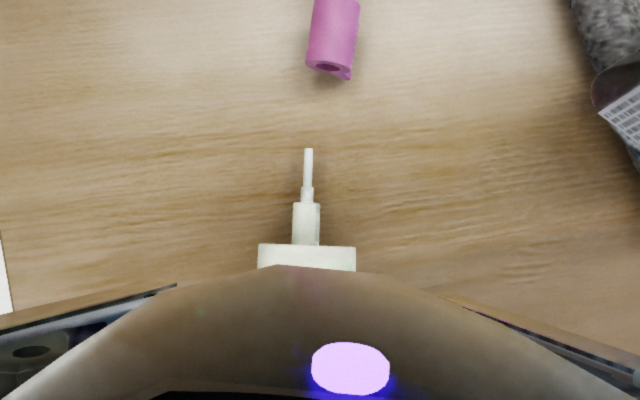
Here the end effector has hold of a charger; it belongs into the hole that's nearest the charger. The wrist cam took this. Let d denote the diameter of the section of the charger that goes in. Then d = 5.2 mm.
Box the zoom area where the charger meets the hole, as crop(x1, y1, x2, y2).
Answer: crop(190, 30, 410, 250)
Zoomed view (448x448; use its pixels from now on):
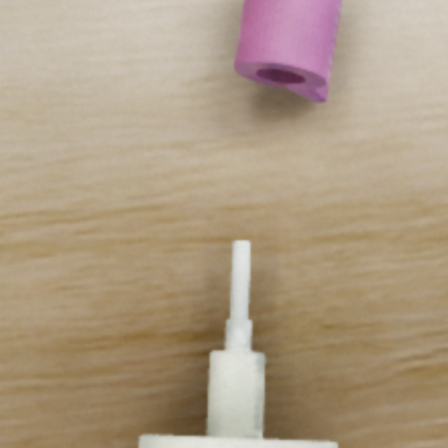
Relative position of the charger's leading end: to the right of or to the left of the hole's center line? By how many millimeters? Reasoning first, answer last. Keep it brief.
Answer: Leading end at (241, 242), hole at (280, 76)
Gap along the axis ≈ 34.4 mm
Pushed straight in, it lands at (267, 76)
Its miss has a component of 12.9 px to the left
Scale that way ≈ 4.89 px/mm
Offset = 12.9 / 4.89 = 2.6 mm
Answer: 2.6 mm left
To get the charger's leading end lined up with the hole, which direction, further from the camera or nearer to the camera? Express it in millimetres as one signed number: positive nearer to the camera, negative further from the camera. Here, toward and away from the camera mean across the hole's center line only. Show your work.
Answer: Leading end at (241, 242), hole at (280, 76)
Gap along the axis ≈ 34.4 mm
Pushed straight in, it lands at (267, 76)
Its miss has a component of 2.8 px further from the camera
Scale that way ≈ 1.21 px/mm
Offset = 2.8 / 1.21 = 2.3 mm
Answer: 2.3
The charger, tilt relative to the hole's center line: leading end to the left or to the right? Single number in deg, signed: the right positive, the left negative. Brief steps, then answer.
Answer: Leading end at (241, 242)
30 mm back along its center line: (236, 385)
If it were straight, that would be at (220, 384)
The difference has a component of 15.7 px to the right
At about 4.87 px/mm, that's 15.7 / 4.87 = 3.2 mm
Its rear end leans asin(3.2 / 30) = 6° that way, so its leading end points to the left
Answer: -6
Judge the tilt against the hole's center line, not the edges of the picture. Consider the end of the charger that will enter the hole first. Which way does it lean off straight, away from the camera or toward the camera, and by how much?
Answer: Away from the camera, 15°
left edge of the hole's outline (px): (255, 72)
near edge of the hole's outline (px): (281, 69)
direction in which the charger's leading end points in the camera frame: [0.03, -0.98, 0.20]
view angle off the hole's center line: 76 degrees
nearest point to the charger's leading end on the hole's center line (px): (254, 244)
